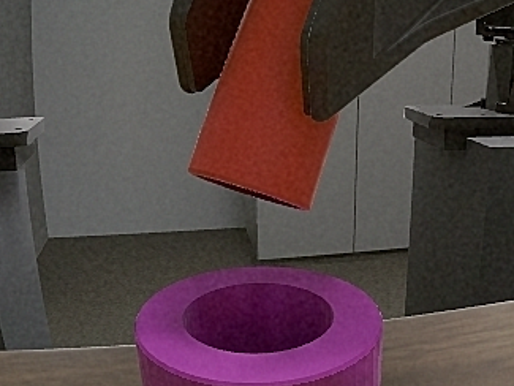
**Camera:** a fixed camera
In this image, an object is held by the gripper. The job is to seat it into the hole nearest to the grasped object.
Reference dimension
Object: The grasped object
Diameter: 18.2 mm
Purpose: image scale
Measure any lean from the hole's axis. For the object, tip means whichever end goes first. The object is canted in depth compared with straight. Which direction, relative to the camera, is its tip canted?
Toward the camera
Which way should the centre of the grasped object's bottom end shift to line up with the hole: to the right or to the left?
Right
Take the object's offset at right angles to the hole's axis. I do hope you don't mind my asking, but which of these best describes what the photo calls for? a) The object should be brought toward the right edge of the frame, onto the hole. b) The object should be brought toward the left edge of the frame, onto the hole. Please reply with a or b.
a
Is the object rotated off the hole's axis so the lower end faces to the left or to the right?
Left
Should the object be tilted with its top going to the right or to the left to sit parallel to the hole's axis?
Left
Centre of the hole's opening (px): (257, 314)
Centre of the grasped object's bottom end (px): (248, 192)
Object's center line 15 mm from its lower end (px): (281, 92)
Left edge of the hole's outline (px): (182, 316)
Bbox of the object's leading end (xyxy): [186, 171, 310, 212]
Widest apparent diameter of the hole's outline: 152 px
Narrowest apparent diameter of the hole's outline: 71 px
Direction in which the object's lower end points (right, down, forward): [-0.28, 0.95, -0.14]
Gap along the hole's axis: 19 mm
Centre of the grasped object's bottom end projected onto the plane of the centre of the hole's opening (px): (252, 314)
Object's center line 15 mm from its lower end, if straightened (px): (247, 84)
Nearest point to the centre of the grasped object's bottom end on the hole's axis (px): (253, 192)
